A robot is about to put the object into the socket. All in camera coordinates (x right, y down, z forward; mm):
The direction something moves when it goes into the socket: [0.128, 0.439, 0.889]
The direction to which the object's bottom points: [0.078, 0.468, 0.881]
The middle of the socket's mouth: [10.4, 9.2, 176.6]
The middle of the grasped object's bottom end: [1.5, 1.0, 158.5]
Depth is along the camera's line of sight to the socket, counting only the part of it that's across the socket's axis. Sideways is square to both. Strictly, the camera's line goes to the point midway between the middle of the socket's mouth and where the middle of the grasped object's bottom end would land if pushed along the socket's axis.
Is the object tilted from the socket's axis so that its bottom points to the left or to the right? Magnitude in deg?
3° left
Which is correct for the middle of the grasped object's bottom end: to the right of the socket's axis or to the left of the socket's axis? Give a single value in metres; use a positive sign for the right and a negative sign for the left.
-0.0063
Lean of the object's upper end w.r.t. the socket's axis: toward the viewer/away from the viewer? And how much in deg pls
1° away
